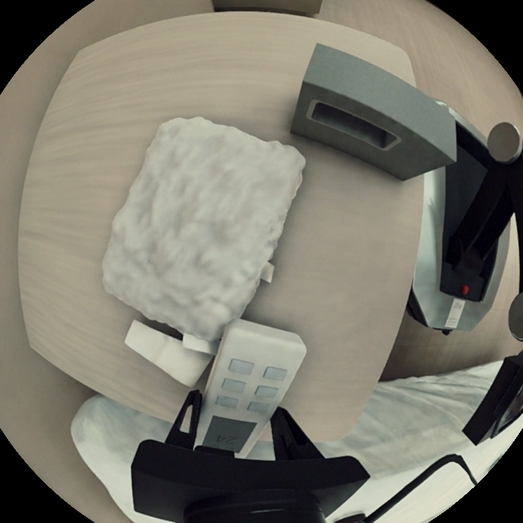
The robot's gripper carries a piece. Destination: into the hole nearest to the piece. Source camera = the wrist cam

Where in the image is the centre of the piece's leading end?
(269, 331)
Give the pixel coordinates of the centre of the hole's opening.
(354, 126)
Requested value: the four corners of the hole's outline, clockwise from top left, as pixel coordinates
(317, 101), (398, 137), (382, 149), (310, 118)
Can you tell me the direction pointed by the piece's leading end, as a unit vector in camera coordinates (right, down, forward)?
[0.34, -0.94, -0.09]
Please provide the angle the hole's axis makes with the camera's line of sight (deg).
54.3°
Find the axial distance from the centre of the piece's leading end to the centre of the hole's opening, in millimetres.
135.7 mm
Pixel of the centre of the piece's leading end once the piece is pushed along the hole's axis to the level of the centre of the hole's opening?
(333, 124)
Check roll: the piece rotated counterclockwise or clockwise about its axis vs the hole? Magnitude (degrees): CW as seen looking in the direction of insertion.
Clockwise, 8.3°
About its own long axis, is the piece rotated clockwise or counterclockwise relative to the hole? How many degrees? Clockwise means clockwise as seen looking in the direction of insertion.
Clockwise, 8.3°
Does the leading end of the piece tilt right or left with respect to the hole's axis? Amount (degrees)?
Right, 1.8°
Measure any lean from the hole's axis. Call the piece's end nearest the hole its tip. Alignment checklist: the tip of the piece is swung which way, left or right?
right
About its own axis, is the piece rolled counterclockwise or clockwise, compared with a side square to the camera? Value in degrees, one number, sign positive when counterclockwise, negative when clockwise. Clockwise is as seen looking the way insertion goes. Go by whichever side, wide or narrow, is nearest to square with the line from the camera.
-18.5
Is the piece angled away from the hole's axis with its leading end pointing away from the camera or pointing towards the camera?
Away
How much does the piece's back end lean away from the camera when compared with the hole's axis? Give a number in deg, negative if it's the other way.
-1.6
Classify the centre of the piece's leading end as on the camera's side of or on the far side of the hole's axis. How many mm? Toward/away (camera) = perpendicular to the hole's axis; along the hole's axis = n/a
Far side, 5.4 mm
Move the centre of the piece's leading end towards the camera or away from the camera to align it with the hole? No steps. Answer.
Towards
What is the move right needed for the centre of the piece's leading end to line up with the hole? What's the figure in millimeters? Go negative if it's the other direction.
12.6
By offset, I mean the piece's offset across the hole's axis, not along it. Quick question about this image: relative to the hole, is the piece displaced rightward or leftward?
It's displaced leftward.
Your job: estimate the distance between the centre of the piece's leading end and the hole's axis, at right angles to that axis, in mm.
13.7 mm
